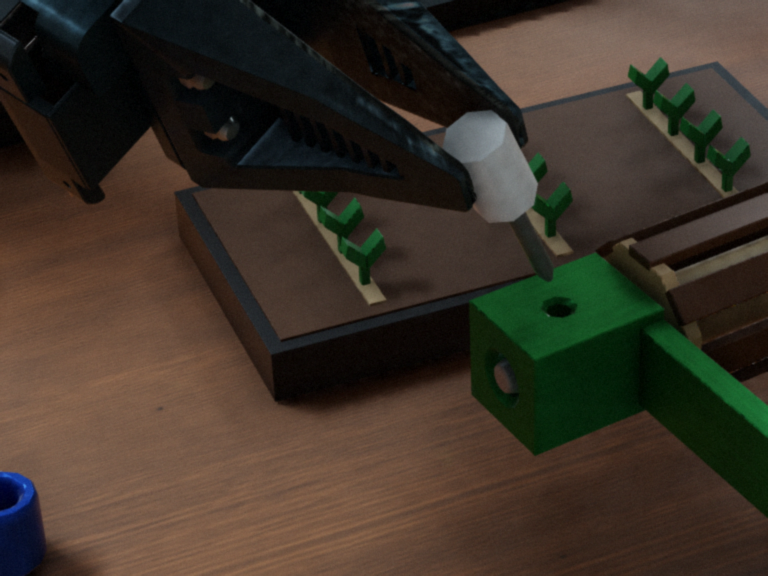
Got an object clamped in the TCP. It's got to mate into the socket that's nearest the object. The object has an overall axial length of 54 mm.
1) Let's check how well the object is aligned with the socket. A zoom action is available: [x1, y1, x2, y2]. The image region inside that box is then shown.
[470, 180, 660, 370]
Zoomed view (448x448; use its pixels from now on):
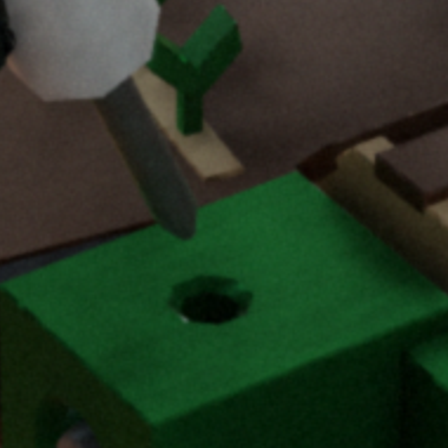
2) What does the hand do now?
Tilt the object's back end 17° right and 19° away from the camera, pivoting on its bottom. Shift the object 2.2 mm right and 1.8 mm toward the camera. Then slide it straight in.
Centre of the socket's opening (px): (210, 299)
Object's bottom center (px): (187, 234)
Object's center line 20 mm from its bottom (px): (125, 115)
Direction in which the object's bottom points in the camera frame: [0.35, 0.56, 0.75]
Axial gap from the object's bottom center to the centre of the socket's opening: 6.6 mm
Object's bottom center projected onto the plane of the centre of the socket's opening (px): (187, 289)
